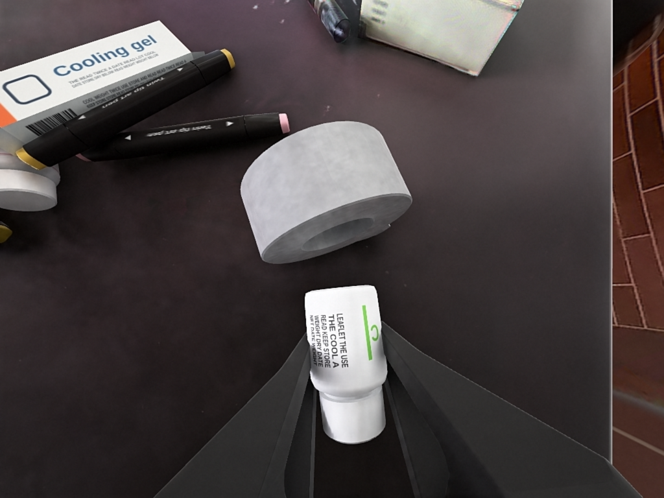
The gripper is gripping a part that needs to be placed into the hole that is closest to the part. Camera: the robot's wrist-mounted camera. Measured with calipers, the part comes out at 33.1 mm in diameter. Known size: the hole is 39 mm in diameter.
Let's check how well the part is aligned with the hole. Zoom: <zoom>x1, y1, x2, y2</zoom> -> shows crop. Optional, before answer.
<zoom>150, 130, 510, 490</zoom>
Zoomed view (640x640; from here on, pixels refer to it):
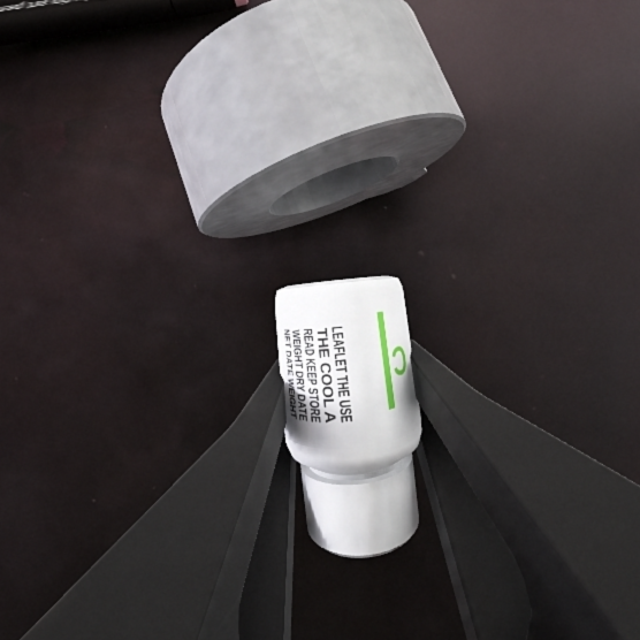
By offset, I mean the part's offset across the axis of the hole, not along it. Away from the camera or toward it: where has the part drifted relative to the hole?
Toward it
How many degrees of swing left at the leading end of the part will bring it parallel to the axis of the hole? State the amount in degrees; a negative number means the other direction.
15
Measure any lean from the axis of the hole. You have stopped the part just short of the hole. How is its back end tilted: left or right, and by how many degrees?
Left, 15°
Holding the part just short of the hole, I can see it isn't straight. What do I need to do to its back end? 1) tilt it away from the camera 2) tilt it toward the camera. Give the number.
1
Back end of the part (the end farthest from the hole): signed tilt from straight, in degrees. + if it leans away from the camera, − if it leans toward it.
-2°
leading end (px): [337, 281]
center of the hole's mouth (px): [334, 188]
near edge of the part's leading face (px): [334, 280]
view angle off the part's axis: 89°
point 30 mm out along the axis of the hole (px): [374, 288]
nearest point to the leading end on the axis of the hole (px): [366, 269]
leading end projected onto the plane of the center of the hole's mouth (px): [304, 196]
